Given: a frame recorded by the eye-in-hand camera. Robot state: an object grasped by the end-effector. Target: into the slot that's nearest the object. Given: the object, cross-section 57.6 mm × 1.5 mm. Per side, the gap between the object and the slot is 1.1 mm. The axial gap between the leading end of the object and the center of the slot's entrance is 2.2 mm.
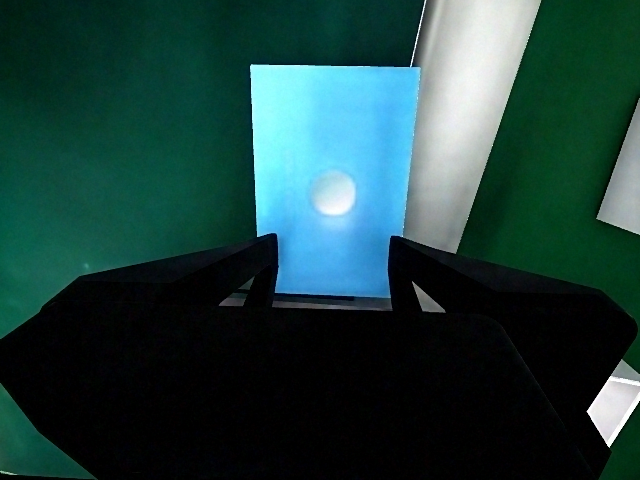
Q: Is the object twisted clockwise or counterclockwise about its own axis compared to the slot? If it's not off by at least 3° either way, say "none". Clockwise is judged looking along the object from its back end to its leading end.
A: Counterclockwise

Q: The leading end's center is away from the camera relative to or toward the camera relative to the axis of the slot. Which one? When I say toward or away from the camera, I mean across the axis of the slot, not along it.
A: Toward

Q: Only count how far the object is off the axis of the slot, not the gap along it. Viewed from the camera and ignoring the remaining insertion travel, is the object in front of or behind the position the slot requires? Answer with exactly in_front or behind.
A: in_front

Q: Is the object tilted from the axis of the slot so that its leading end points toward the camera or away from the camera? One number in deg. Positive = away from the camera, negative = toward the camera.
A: -1

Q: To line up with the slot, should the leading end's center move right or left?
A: Left

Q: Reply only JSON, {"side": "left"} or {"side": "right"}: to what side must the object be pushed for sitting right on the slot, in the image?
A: {"side": "left"}
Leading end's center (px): (327, 294)
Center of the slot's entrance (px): (285, 294)
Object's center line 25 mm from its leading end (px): (328, 238)
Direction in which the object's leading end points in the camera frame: [-0.02, 0.95, 0.31]
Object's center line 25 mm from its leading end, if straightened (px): (328, 238)
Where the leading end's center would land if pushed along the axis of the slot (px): (326, 299)
